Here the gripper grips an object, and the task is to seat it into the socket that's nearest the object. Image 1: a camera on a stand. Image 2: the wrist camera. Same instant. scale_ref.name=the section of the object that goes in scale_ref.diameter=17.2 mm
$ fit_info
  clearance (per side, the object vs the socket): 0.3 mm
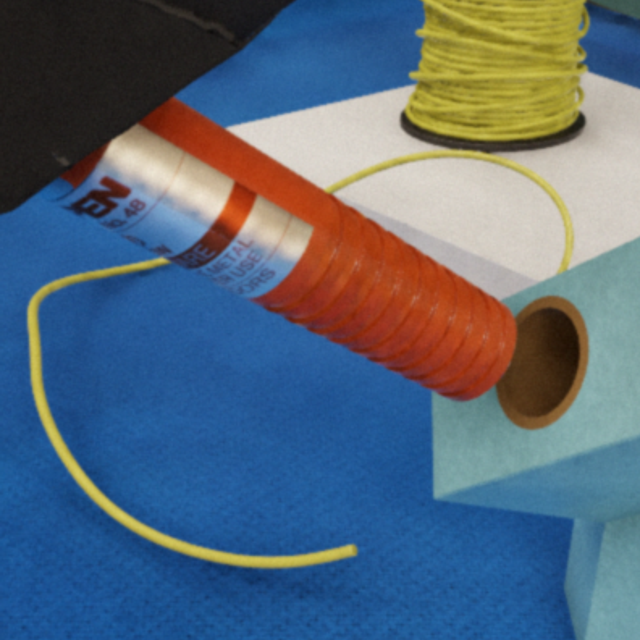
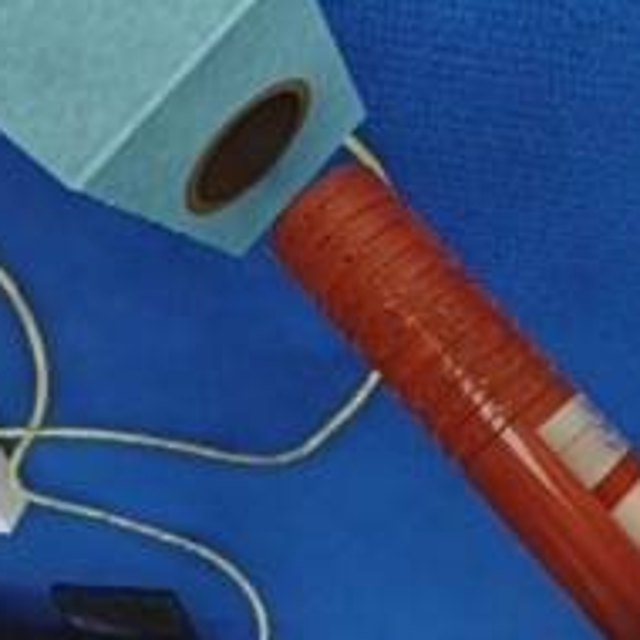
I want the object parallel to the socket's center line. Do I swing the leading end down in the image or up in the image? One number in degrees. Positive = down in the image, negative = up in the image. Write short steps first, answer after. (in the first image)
Leading end at [477, 352]
50 mm back along its center line: [196, 194]
If it were straight, that would be at [157, 266]
The difference has a component of 79.0 px up in the image
At about 8.37 px/mm, that's 79.0 / 8.37 = 9.4 mm
Its rear end leans asin(9.4 / 50) = 11° that way, so its leading end points down in the image
Answer: -11
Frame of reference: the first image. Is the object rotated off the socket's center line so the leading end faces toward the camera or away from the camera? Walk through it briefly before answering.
If it were straight, the object would be seen about 52° from end-on
It's seen about 49° from end-on
Its rear end leans 52 - 49 = 3° toward the camera, so its leading end points away from the camera
Answer: away
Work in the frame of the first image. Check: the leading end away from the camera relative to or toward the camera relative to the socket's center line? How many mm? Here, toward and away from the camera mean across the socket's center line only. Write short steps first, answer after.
The first image: leading end at [477, 352], socket at [540, 362]
The second image: leading end at [320, 207], socket at [250, 148]
Let g be the gap along the axis, d the offset away from the first image's camera, and s the offset downward in the first image
s ≈ 1.0 mm
In the first image it looks 9.6 mm out along the axis: 0.75 g + 0.66 d = 9.6
In the second image it looks 11.0 mm out along the axis: 0.94 g + 0.31 d + 0.16 s = 11.0
Solving: g = 10.8 mm, d = 2.3 mm
Answer: away, 2.3 mm
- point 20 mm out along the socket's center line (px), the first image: [439, 335]
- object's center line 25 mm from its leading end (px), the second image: [449, 352]
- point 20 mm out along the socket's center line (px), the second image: [374, 250]
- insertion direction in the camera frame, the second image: [-0.77, -0.64, 0.02]
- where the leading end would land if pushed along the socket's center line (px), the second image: [255, 153]
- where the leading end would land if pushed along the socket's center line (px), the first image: [529, 365]
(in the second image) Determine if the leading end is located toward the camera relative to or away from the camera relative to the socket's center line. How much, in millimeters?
away, 2.5 mm
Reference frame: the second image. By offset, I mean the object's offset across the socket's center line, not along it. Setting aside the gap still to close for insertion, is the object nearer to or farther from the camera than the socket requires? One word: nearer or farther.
farther
